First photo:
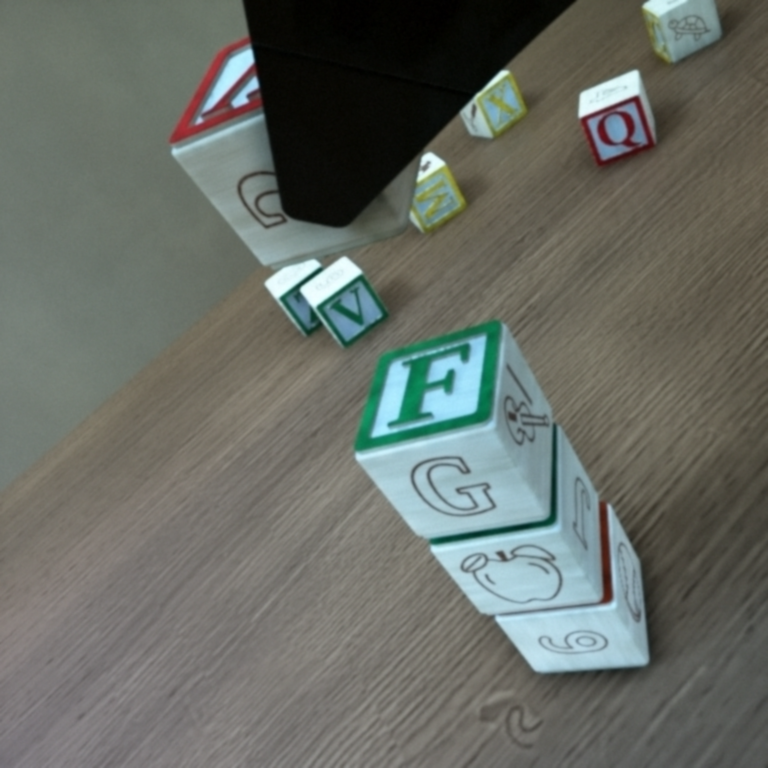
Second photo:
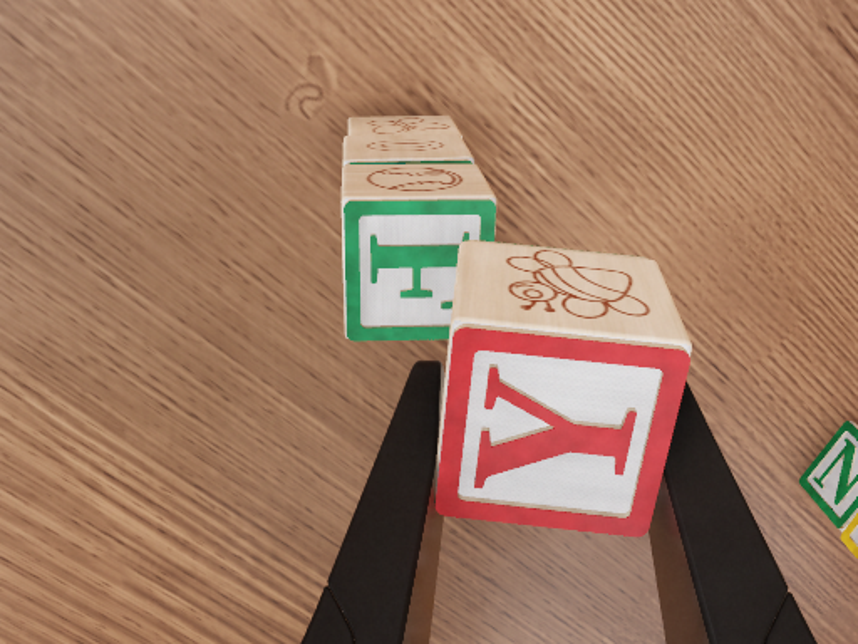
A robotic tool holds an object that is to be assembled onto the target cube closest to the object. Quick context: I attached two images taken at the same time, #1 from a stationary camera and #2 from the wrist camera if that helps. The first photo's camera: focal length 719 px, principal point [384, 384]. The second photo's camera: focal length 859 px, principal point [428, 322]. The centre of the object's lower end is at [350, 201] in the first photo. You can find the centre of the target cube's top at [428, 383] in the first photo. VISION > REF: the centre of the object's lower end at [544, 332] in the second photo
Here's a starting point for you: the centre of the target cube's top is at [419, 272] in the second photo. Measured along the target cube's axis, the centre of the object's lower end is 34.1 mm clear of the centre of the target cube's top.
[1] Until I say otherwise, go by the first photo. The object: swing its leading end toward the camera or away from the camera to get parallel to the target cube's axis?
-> toward
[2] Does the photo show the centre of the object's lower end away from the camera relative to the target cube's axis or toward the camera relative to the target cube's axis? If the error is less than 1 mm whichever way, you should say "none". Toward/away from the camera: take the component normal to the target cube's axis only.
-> away
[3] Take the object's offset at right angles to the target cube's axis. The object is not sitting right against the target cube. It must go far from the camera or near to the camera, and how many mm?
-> Near to the camera, by 16.1 mm.
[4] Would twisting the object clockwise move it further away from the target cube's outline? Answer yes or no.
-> Yes
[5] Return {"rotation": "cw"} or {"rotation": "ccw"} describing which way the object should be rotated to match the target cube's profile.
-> {"rotation": "ccw"}
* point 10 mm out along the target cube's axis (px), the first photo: [404, 347]
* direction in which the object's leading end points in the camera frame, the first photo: [0.46, 0.58, 0.67]
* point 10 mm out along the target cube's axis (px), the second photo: [424, 291]
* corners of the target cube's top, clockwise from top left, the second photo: [342, 200], [497, 199], [490, 338], [346, 342]
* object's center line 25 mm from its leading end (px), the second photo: [553, 418]
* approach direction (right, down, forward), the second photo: [-0.09, -0.40, 0.91]
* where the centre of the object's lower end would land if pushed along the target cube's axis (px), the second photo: [507, 260]
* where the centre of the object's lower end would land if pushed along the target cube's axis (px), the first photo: [430, 331]
